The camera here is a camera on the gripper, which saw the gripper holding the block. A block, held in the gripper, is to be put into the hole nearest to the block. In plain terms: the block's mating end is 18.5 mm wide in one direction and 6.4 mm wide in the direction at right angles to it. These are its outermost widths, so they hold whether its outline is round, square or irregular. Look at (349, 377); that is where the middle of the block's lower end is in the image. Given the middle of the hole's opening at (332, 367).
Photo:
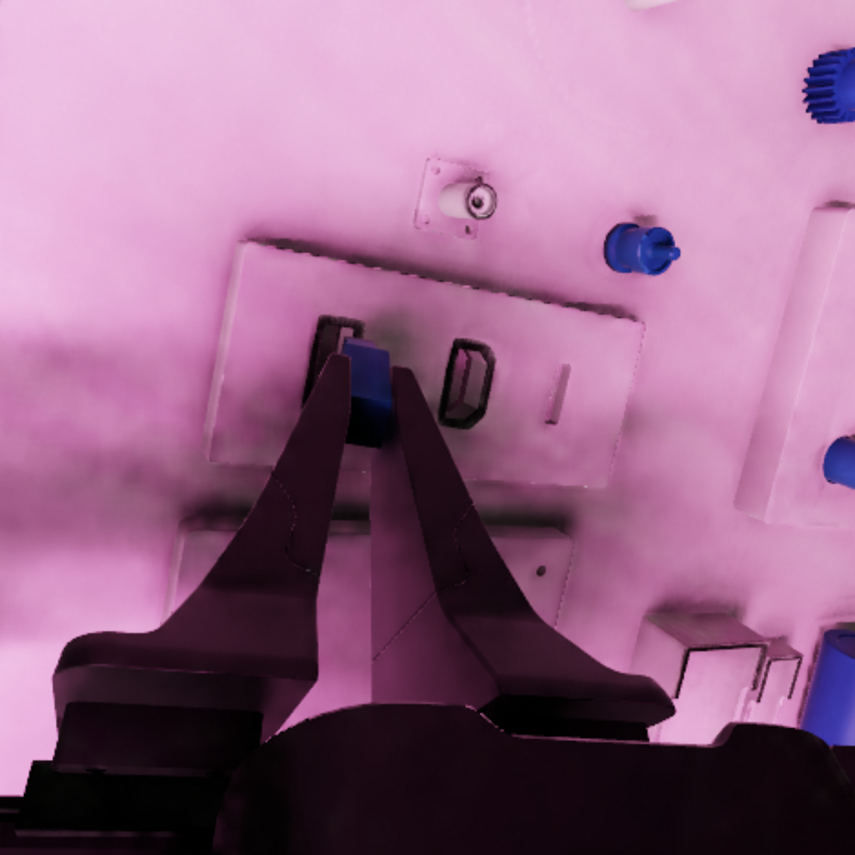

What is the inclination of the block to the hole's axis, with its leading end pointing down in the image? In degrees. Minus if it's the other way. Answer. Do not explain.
-5
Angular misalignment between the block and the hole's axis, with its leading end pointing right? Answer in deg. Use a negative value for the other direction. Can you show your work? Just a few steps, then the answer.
Leading end at (349, 377)
20 mm back along its center line: (360, 410)
If it were straight, that would be at (384, 399)
The difference has a component of 23.2 px left
At about 4.73 px/mm, that's 23.2 / 4.73 = 4.9 mm
Its tail end leans asin(4.9 / 20) = 14° that way, so its leading end points right
So: 14
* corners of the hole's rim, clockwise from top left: (324, 324), (355, 328), (339, 408), (309, 405)
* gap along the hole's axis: 11.1 mm
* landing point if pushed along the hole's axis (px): (333, 367)
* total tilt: 15 deg
